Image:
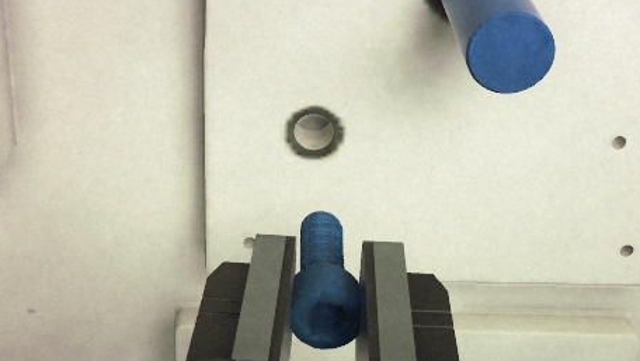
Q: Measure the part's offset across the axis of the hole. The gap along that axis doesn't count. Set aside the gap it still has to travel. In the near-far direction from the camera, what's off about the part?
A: It's too near the camera.
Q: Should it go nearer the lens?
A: No
